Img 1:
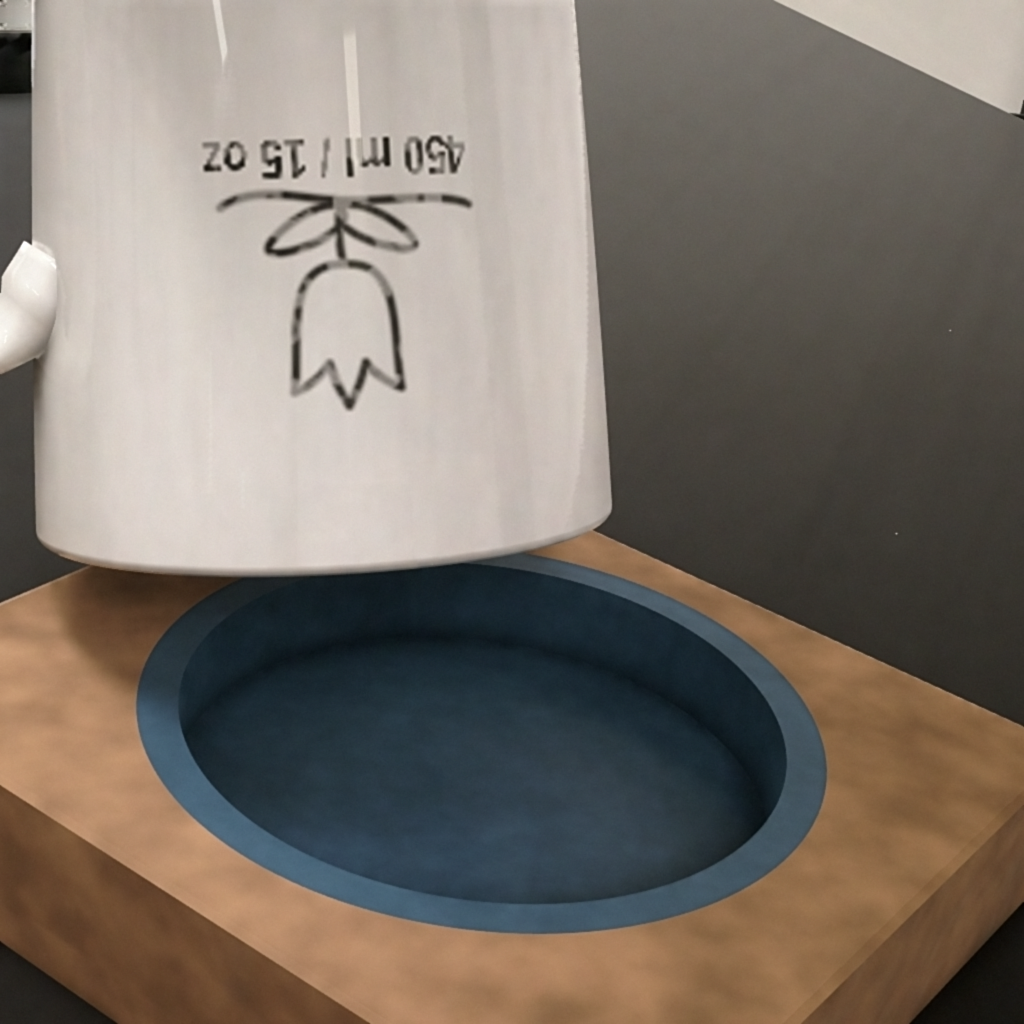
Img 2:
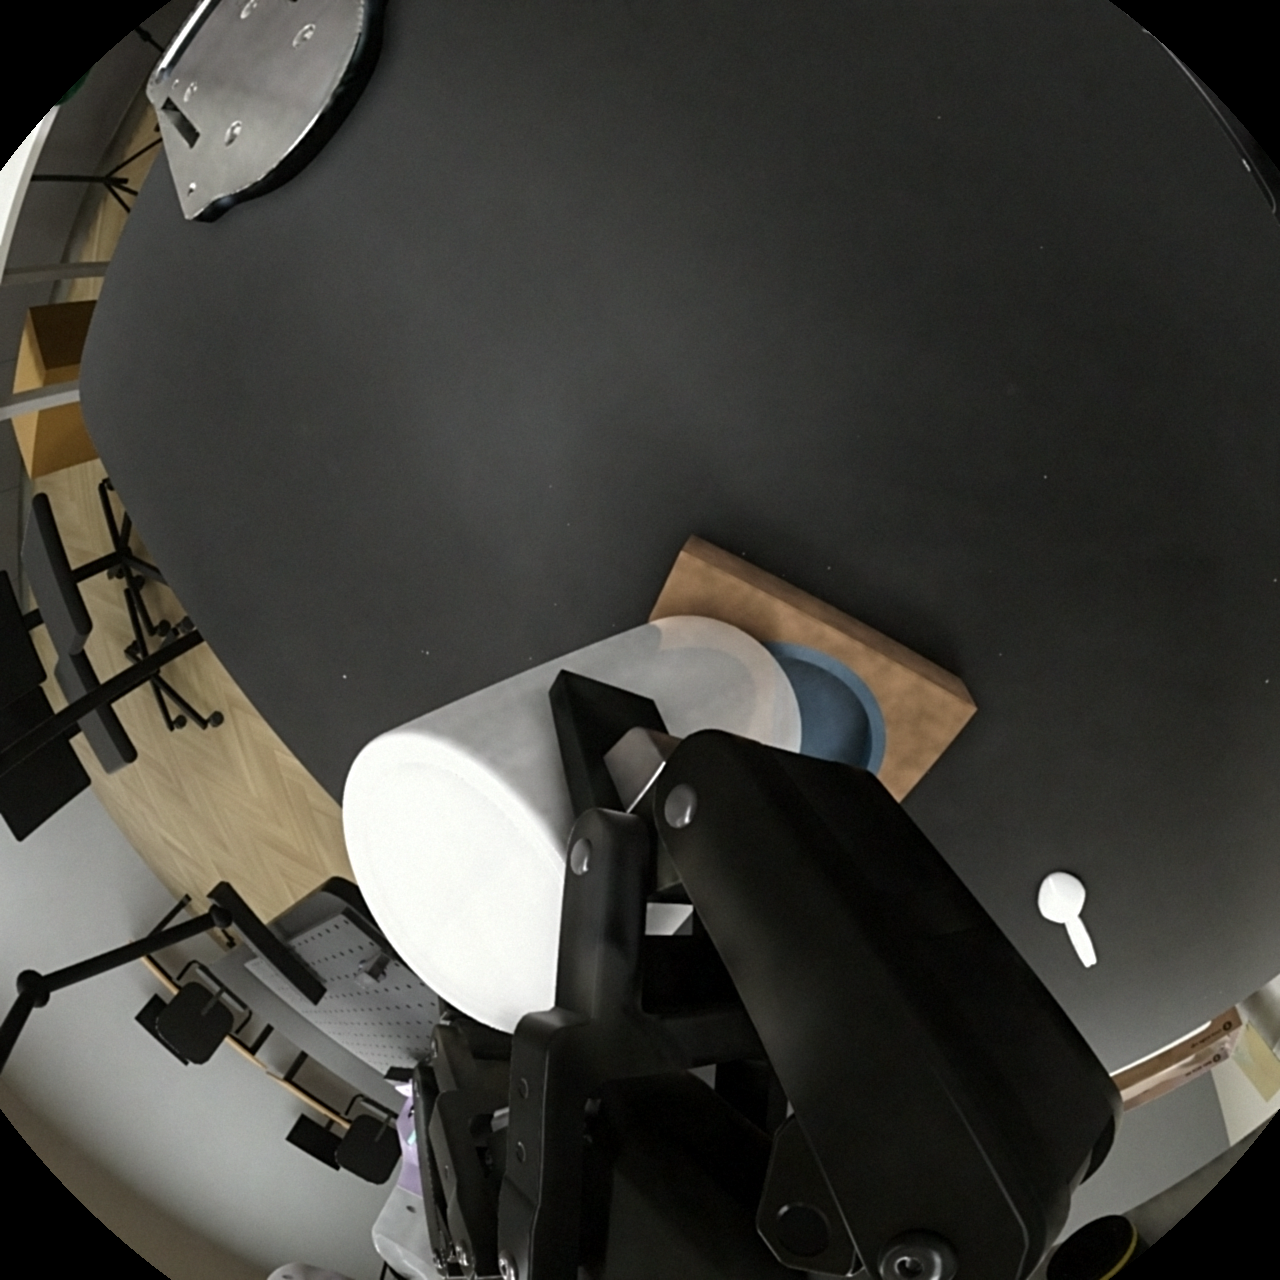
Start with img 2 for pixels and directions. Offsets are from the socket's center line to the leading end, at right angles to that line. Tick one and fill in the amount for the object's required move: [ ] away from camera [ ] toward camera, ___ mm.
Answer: Away from camera, 15.2 mm

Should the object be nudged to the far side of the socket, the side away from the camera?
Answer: Yes

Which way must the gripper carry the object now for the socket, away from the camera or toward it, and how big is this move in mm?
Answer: Away from the camera, 15.2 mm.

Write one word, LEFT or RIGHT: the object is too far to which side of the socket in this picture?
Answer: LEFT

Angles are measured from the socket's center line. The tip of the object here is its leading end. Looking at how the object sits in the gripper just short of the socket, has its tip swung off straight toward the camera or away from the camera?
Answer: Its tip has swung 14.3° away from the camera.

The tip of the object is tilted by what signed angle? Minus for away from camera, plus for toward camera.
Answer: -14.3°

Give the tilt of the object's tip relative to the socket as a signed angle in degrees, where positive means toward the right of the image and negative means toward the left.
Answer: +13.3°

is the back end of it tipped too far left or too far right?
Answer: left
